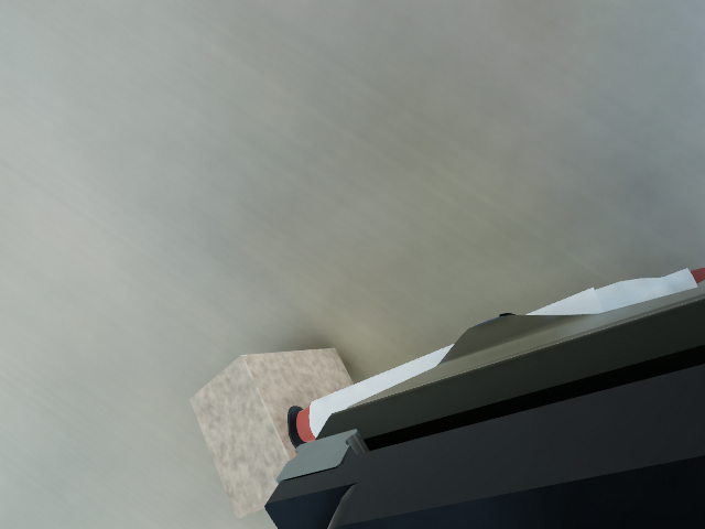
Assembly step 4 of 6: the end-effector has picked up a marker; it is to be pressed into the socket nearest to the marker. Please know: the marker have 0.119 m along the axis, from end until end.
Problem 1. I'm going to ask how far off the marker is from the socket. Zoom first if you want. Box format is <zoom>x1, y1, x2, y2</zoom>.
<zoom>230, 350, 350, 470</zoom>
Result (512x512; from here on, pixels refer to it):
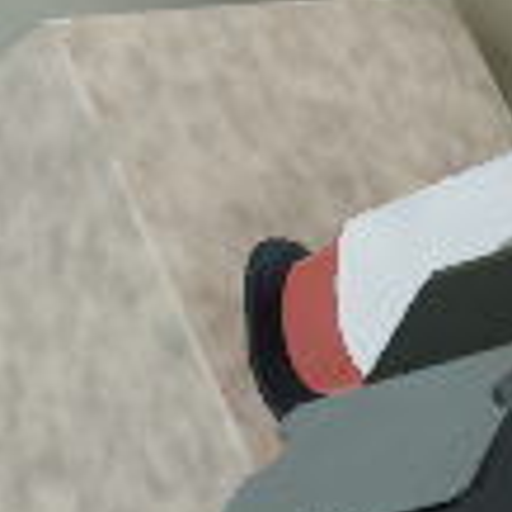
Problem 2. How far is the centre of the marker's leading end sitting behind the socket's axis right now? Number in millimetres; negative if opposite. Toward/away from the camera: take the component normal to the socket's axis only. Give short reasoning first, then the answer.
Leading end at (315, 333), socket at (320, 347)
Gap along the axis ≈ 5.1 mm
Pushed straight in, it lands at (269, 366)
Its miss has a component of 52.9 px toward the viewer
Scale that way ≈ 8.46 px/mm
Offset = 52.9 / 8.46 = 6.3 mm
So: -6.3
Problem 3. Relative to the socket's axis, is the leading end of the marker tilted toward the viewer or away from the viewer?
Toward
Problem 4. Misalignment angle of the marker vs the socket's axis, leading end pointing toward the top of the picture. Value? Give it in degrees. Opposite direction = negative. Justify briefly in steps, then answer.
Leading end at (315, 333)
10 mm back along its center line: (427, 289)
If it were straight, that would be at (409, 265)
The difference has a component of 29.9 px toward the bottom of the picture
At about 14.37 px/mm, that's 29.9 / 14.37 = 2.1 mm
Its rear end leans asin(2.1 / 10) = 12° that way, so its leading end points toward the top of the picture
So: 12
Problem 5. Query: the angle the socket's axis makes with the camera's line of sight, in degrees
53
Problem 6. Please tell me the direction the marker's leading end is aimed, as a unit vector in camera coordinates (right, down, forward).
[-0.83, 0.42, 0.38]
